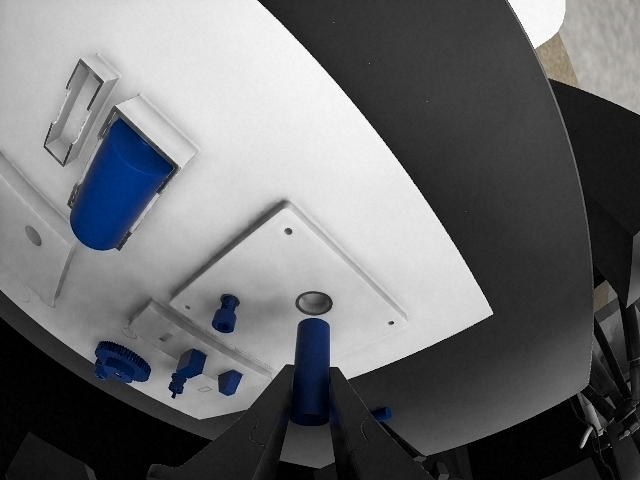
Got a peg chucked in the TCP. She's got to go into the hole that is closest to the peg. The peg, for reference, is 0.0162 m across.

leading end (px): (313, 326)
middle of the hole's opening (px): (314, 303)
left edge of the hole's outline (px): (298, 303)
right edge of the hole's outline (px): (329, 304)
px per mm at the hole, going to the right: 1.8
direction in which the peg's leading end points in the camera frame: [0.03, -0.61, 0.79]
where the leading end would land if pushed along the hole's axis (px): (315, 295)
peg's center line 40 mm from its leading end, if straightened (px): (311, 401)

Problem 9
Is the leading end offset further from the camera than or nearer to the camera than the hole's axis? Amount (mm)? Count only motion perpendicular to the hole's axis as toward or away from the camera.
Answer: nearer, 7.4 mm

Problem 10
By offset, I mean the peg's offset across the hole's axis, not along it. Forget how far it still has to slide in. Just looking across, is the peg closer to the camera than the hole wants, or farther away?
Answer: closer

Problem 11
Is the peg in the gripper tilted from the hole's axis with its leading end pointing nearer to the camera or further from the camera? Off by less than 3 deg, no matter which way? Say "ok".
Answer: ok

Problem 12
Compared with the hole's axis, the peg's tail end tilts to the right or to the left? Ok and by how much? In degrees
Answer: 0 deg
